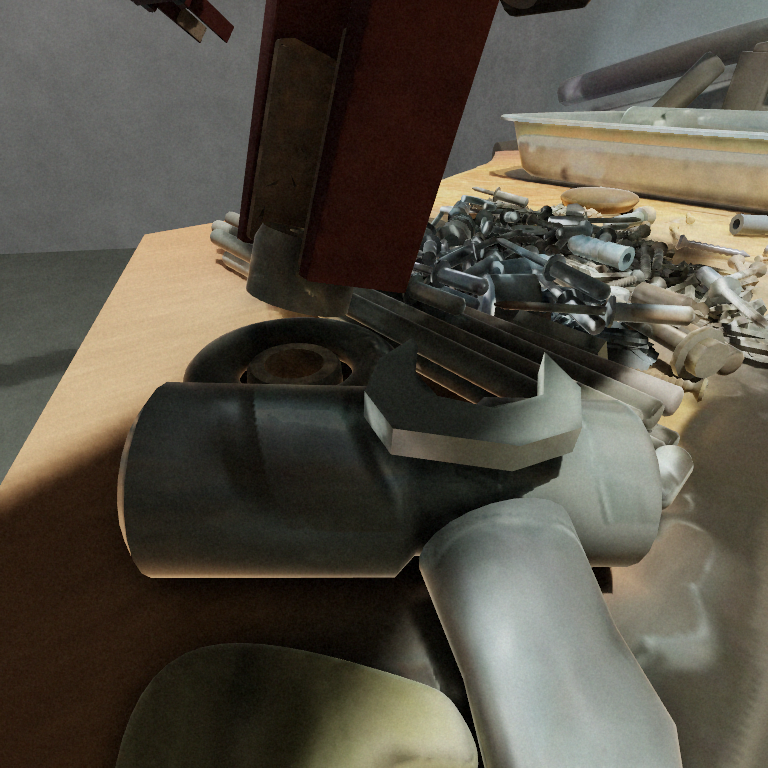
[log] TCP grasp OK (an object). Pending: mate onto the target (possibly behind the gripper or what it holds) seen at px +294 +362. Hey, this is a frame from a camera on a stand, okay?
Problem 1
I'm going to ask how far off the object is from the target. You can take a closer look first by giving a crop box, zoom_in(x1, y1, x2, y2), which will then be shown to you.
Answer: zoom_in(190, 220, 400, 430)
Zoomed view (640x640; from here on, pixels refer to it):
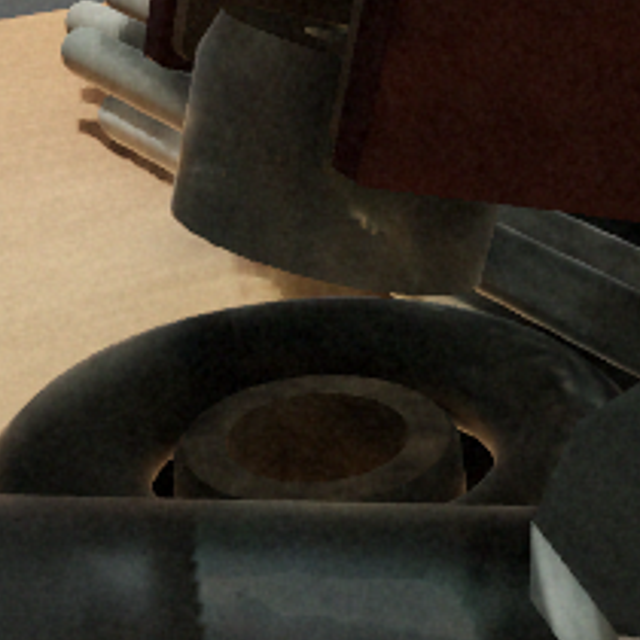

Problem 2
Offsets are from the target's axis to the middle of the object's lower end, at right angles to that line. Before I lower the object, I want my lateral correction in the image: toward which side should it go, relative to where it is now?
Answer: The left.

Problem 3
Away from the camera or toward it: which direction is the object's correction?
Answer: Toward the camera.

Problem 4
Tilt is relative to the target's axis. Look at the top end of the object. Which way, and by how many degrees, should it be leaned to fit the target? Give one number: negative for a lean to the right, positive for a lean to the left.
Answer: +16°

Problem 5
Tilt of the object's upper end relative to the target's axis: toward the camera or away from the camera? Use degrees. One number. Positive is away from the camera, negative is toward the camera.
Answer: 8

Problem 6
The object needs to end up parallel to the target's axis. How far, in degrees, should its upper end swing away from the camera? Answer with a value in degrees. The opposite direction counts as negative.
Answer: -8

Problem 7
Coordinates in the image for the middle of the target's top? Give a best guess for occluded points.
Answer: [318, 435]

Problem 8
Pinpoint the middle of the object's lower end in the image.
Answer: [329, 241]

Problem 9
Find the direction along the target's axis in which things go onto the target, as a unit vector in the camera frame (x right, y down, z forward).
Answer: [-0.02, 0.85, 0.53]

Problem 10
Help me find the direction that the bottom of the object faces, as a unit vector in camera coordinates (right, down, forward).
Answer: [-0.27, 0.90, 0.35]

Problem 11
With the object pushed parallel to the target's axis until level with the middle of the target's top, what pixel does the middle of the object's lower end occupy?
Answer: [343, 426]

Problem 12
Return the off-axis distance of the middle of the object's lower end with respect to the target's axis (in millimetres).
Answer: 2.3 mm
